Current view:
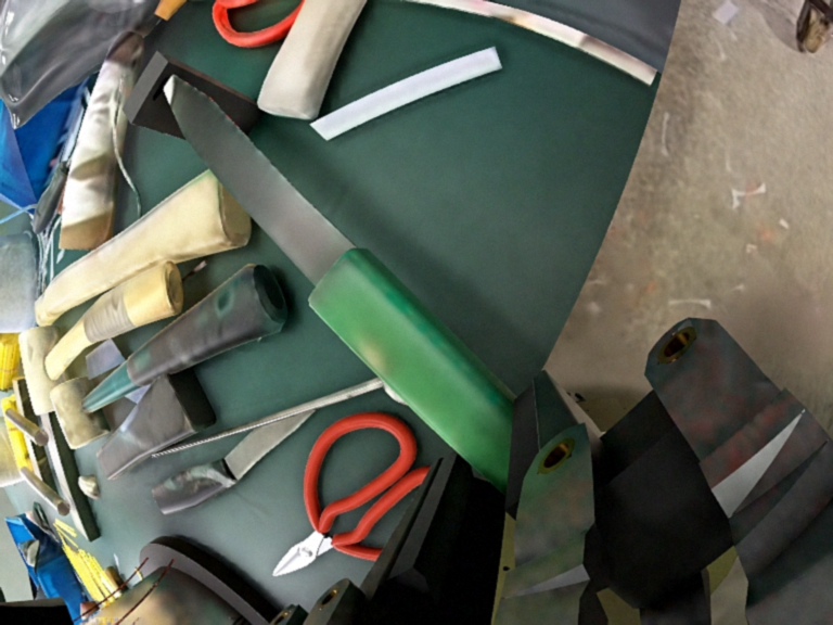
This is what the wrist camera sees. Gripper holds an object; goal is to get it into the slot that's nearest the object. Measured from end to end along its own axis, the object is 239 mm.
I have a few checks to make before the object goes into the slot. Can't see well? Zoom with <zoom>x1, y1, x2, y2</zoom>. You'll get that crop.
<zoom>120, 30, 230, 140</zoom>
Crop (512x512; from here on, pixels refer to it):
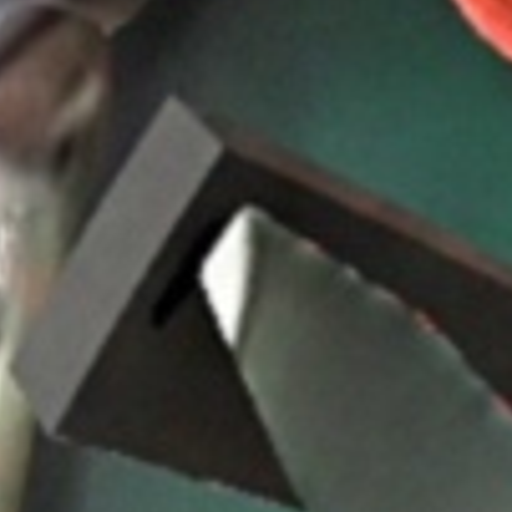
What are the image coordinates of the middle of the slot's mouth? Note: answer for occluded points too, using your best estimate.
(187, 274)
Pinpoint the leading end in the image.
(226, 241)
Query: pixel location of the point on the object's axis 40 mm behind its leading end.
(406, 430)
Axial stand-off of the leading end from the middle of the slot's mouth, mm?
2.7 mm
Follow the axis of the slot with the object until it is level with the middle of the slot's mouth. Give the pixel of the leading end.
(217, 231)
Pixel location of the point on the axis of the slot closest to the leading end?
(196, 284)
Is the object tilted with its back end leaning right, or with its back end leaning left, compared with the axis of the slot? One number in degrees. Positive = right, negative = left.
1.0
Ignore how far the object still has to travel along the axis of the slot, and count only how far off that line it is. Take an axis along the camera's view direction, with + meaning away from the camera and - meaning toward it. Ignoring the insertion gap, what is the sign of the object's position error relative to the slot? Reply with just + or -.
-
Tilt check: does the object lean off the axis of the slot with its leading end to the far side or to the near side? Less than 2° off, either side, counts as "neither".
near side
